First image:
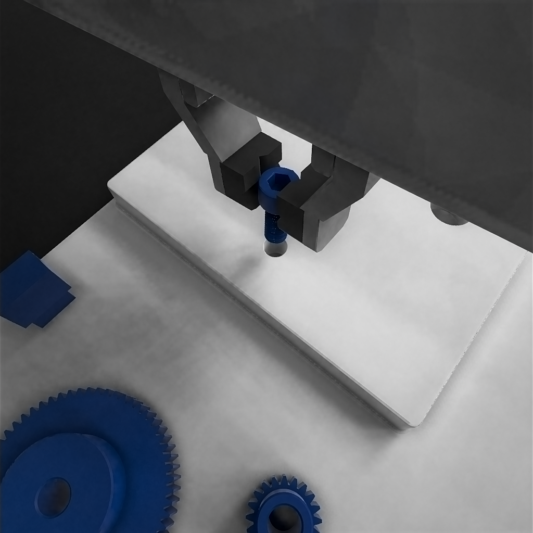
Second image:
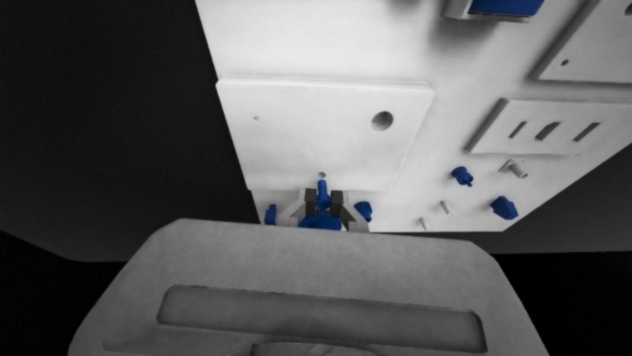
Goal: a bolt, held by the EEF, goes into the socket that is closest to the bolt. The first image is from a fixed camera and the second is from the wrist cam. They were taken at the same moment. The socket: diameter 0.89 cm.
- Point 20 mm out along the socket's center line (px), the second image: (322, 191)
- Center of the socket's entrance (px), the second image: (321, 175)
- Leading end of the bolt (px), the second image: (321, 182)
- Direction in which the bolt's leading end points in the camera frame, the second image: [-0.02, -0.64, 0.77]
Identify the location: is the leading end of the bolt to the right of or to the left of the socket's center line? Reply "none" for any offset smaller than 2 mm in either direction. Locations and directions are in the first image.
none
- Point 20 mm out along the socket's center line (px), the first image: (275, 218)
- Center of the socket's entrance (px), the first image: (275, 246)
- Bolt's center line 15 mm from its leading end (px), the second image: (322, 193)
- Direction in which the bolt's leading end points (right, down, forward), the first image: [-0.02, 0.49, 0.87]
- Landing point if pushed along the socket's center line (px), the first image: (275, 247)
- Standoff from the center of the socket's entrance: 9 mm
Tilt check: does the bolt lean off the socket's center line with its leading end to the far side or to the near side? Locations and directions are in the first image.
Near side
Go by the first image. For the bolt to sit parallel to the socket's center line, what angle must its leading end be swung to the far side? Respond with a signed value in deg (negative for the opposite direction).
4
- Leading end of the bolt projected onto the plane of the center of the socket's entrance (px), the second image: (321, 175)
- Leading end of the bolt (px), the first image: (275, 234)
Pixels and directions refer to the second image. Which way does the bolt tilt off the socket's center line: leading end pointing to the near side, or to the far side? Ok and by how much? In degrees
Far side, 5°
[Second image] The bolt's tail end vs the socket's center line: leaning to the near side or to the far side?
Near side
